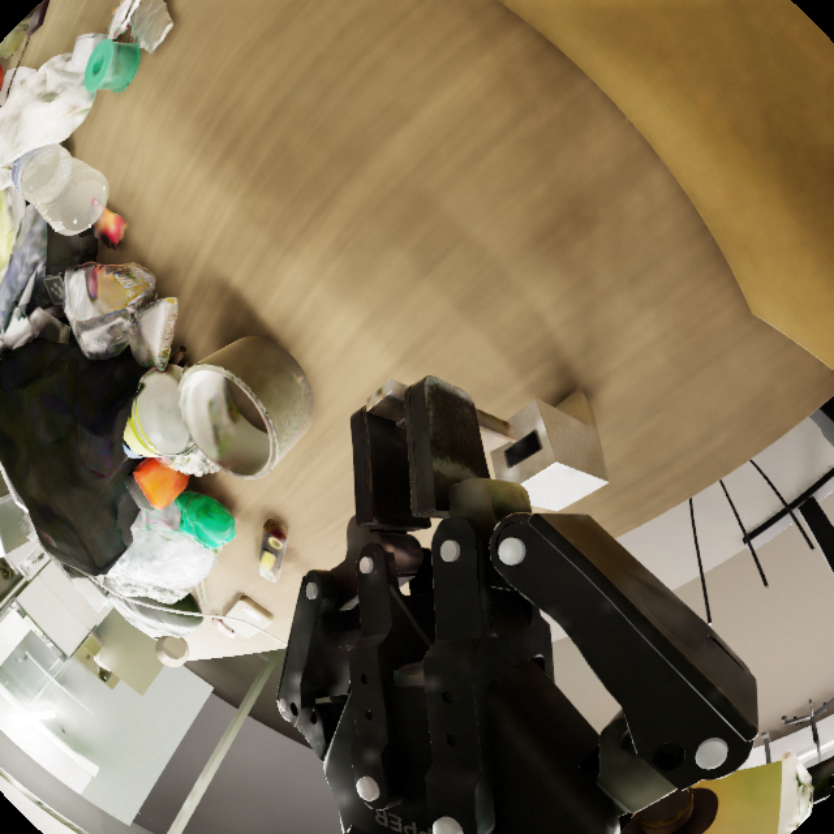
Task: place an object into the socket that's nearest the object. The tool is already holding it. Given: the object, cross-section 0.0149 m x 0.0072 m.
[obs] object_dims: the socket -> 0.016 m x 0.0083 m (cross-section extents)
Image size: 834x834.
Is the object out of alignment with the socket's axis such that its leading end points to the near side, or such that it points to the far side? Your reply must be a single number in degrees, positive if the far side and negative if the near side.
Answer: 7.0

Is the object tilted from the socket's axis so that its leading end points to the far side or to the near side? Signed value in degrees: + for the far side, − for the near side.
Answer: 7.0

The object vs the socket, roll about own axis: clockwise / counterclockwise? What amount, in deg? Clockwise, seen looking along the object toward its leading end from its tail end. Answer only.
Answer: 4.4° clockwise

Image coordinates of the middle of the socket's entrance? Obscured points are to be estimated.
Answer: [522, 450]

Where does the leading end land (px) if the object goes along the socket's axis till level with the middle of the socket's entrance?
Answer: [522, 449]

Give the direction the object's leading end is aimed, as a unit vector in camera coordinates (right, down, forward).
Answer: [0.75, 0.27, 0.60]

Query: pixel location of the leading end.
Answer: [498, 440]

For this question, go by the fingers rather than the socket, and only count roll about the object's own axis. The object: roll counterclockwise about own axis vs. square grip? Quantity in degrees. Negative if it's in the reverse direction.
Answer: 0.8
